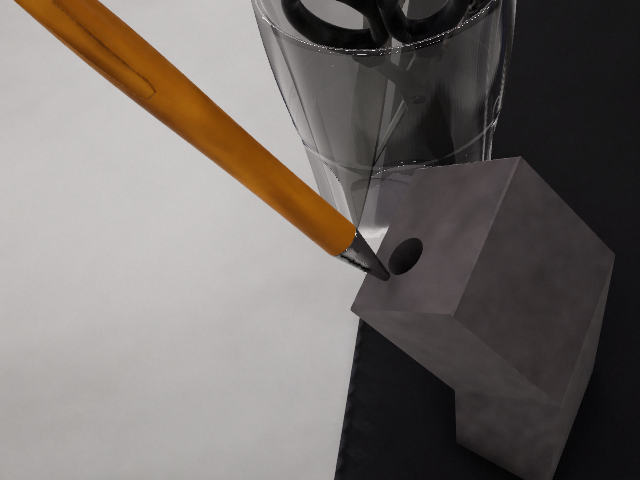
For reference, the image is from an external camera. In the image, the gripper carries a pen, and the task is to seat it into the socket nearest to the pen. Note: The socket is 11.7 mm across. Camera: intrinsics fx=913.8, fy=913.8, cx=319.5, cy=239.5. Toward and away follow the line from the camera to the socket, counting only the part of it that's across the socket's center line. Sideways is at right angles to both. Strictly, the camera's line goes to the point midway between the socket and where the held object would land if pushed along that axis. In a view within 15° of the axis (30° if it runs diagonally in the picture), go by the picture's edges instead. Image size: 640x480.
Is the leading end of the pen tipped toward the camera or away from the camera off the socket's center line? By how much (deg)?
toward, 1 degree
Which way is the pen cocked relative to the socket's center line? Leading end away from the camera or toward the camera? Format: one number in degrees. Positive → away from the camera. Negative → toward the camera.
-1
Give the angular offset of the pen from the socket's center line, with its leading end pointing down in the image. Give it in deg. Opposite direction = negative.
0
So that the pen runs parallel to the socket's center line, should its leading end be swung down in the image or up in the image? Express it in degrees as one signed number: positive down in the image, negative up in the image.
0
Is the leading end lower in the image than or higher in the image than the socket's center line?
lower
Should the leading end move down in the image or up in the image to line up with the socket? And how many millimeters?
up, 7 mm
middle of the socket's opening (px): [405, 256]
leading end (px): [387, 277]
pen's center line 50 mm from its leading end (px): [252, 165]
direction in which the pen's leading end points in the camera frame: [0.67, 0.55, 0.49]
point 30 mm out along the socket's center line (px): [330, 192]
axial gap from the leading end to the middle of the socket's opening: 2 mm
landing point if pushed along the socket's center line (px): [391, 281]
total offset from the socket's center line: 8 mm
